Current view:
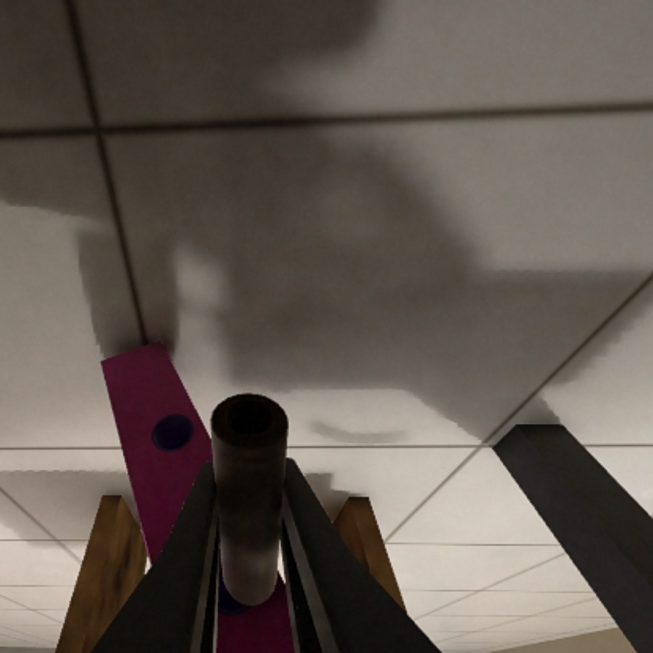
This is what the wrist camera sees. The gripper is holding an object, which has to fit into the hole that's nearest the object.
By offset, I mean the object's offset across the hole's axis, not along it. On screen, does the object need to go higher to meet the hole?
Yes

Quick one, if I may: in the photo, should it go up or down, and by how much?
Up, 1.2 mm

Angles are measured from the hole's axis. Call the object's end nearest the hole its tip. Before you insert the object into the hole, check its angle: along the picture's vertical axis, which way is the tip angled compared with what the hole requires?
Down

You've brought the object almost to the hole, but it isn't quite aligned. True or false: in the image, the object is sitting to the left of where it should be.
False

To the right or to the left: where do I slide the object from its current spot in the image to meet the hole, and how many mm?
To the left, 6.9 mm
